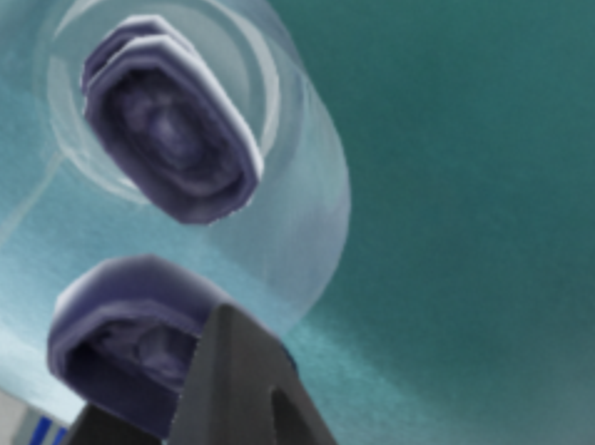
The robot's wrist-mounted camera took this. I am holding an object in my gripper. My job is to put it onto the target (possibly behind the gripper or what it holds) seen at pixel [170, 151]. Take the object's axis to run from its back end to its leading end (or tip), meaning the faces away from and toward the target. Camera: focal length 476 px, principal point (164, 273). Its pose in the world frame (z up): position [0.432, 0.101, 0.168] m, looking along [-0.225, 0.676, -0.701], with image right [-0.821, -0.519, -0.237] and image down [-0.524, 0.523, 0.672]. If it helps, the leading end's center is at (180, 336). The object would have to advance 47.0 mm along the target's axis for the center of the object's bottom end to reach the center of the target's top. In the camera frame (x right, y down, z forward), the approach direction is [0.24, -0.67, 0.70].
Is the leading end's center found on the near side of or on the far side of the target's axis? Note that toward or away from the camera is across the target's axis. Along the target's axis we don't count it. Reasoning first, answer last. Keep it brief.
Leading end at (180, 336), target at (170, 151)
Gap along the axis ≈ 47.0 mm
Pushed straight on, it lands at (217, 202)
Its miss has a component of 31.7 px to the far side
Scale that way ≈ 3.27 px/mm
Offset = 31.7 / 3.27 = 9.7 mm
Answer: Far side
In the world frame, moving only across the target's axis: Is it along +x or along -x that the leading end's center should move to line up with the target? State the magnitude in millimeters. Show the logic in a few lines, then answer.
Move right ≈ -16.1 mm, along [-0.95, -0.30, 0.00]
Move to the far side ≈ -9.7 mm, along [-0.30, 0.95, 0.00]
x: -16.1 × -0.95 + -9.7 × -0.3 = 18.2 mm
Answer: +x, 18.2 mm
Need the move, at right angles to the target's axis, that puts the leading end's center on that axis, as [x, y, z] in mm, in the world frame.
[18.3, -4.4, 0.0]
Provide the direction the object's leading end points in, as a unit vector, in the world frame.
[0.17, 0.11, -0.98]
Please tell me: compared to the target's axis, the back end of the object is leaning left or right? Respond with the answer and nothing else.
Right
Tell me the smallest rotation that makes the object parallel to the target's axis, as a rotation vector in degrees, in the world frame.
[-6, 10, 0]
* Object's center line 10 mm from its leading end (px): (179, 379)
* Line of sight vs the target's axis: 32°
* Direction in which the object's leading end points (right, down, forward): [0.03, -0.69, 0.72]
